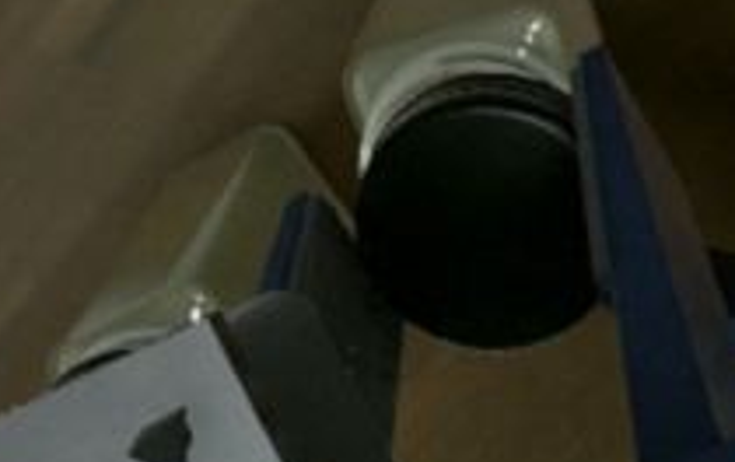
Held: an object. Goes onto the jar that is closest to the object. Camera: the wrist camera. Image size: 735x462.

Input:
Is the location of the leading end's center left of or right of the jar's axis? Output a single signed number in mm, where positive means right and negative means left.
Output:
3.8
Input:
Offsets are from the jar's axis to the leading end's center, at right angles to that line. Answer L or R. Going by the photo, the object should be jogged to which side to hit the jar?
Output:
L
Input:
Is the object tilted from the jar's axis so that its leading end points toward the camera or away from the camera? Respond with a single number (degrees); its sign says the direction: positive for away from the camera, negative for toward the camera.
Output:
6
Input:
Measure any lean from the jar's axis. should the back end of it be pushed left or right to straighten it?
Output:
right
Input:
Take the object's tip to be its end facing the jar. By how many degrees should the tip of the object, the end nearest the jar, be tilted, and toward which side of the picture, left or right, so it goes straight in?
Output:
4° to the left
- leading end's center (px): (495, 200)
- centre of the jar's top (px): (473, 184)
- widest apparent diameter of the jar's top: 224 px
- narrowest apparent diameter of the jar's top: 200 px
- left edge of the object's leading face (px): (364, 182)
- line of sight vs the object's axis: 21°
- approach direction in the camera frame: [0.08, -0.40, 0.91]
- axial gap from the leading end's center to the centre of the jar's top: 5.2 mm
